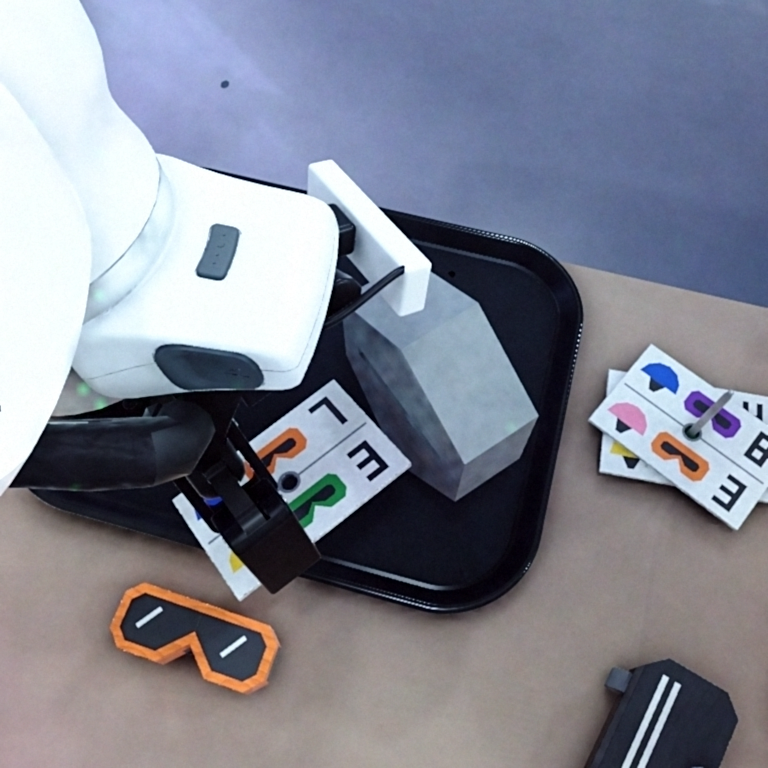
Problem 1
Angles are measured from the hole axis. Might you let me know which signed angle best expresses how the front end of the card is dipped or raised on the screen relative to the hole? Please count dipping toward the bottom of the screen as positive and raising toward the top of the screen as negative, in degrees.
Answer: -5°

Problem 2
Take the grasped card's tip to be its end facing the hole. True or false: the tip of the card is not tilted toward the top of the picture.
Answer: False

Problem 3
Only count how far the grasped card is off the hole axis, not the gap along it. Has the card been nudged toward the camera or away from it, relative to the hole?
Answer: Away from it

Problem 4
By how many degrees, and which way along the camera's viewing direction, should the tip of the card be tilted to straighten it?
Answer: 2° away from the camera

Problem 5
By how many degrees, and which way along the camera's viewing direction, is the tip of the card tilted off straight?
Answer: 2° toward the camera
